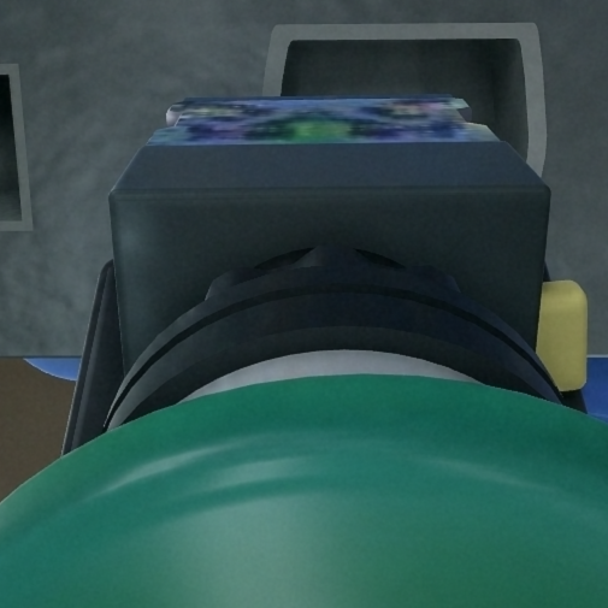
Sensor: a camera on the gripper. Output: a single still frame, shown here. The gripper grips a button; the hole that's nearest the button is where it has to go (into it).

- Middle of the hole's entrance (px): [401, 147]
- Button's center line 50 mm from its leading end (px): [334, 458]
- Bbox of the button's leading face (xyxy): [171, 93, 465, 321]
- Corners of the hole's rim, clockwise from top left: [273, 40], [535, 38], [521, 247], [276, 248]
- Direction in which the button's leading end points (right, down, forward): [0.01, -0.36, 0.93]
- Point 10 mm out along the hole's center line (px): [409, 157]
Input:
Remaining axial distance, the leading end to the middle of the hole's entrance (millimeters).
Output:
Hard to tell when looking along the axis: probably 32 to 47 mm. A look from the side would settle it.
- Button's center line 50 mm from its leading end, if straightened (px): [336, 393]
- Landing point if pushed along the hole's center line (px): [311, 159]
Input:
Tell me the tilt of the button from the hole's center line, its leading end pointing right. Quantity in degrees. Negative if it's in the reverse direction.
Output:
0
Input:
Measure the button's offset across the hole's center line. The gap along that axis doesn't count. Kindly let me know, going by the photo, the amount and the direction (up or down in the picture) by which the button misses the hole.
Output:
Down, 2 mm
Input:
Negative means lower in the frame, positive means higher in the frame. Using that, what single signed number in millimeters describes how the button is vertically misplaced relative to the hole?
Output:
-2 mm
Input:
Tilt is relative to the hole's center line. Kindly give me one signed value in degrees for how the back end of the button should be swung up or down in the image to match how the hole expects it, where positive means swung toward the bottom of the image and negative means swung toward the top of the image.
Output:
-5°
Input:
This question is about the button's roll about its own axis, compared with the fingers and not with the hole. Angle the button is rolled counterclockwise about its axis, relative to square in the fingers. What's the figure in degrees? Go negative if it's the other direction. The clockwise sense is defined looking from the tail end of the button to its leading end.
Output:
-1
